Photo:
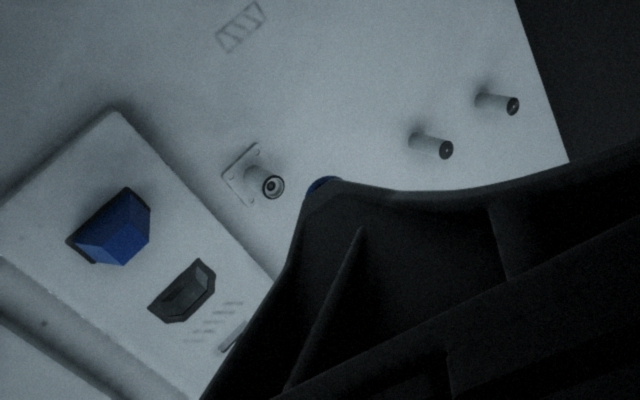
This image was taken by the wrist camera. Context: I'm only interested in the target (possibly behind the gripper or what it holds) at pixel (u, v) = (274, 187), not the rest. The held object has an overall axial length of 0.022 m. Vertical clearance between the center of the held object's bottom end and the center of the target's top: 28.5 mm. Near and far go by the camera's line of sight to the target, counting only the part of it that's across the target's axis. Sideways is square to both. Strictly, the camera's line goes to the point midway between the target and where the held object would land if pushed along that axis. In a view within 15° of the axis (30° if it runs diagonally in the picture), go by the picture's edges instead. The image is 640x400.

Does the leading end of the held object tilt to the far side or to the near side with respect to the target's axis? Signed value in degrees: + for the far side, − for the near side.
10
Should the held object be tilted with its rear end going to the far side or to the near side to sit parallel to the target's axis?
far side
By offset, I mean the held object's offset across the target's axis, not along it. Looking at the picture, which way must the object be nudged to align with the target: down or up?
Down
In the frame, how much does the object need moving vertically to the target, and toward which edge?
5.1 mm, toward the bottom edge
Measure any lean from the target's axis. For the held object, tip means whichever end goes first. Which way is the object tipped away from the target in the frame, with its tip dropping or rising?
rising
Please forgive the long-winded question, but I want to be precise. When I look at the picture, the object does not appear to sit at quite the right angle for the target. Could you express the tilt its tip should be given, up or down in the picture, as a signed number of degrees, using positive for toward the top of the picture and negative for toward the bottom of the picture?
-11°
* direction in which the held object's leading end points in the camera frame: [-0.30, -0.38, 0.87]
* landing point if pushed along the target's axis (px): [280, 174]
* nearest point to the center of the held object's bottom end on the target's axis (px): [319, 213]
